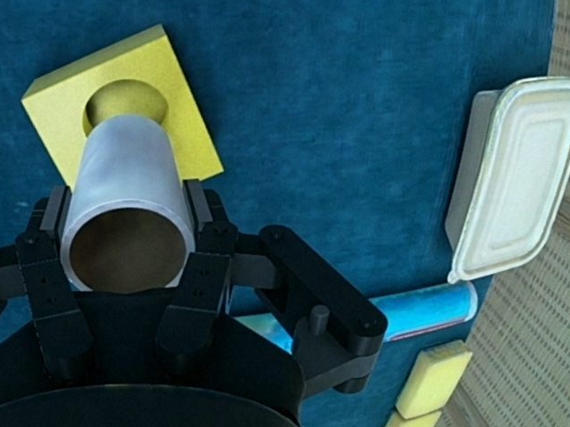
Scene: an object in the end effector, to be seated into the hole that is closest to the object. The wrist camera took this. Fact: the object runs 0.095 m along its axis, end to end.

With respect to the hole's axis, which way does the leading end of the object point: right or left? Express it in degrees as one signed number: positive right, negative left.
0.1
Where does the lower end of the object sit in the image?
(127, 154)
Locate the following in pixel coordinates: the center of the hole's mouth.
(126, 120)
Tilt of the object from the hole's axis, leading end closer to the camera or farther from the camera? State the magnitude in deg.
2.5° farther
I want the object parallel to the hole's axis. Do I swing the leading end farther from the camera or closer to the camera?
Closer
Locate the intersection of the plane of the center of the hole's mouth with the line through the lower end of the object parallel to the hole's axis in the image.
(127, 133)
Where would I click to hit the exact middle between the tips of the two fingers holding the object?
(127, 207)
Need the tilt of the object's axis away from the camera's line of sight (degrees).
22.0
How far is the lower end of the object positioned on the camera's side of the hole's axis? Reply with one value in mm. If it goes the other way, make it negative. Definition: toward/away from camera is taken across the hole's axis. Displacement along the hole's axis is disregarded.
-8.6
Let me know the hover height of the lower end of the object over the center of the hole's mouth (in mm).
29.9
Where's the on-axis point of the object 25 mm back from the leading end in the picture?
(127, 174)
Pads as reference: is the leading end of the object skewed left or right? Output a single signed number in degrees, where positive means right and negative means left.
0.0
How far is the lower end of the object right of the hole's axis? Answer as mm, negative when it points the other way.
0.5
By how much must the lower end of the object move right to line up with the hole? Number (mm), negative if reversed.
-0.5
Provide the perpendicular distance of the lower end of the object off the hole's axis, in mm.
8.6
